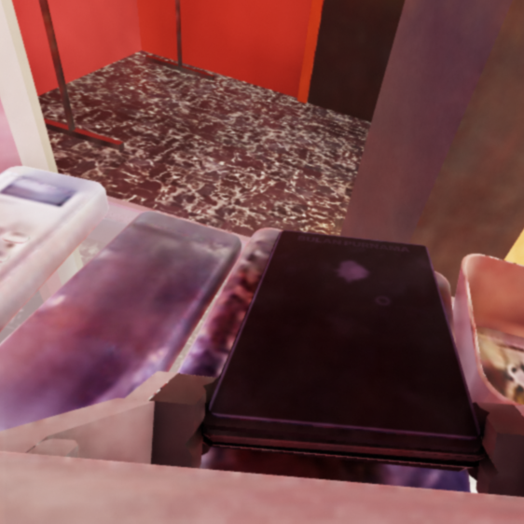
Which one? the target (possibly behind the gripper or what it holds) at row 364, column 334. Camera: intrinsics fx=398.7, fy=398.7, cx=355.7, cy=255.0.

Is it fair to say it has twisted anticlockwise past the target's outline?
Yes
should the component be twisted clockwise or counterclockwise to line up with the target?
clockwise
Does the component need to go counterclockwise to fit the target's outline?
No
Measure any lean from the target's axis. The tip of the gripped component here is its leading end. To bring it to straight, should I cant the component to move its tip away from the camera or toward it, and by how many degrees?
Tip away from the camera, 8.7°
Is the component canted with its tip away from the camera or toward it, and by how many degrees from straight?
Tip toward the camera, 8.7°
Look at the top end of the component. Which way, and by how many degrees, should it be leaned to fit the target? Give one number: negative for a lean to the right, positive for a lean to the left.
-9.6°
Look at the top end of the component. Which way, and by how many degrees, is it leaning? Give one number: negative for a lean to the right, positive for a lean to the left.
+9.6°
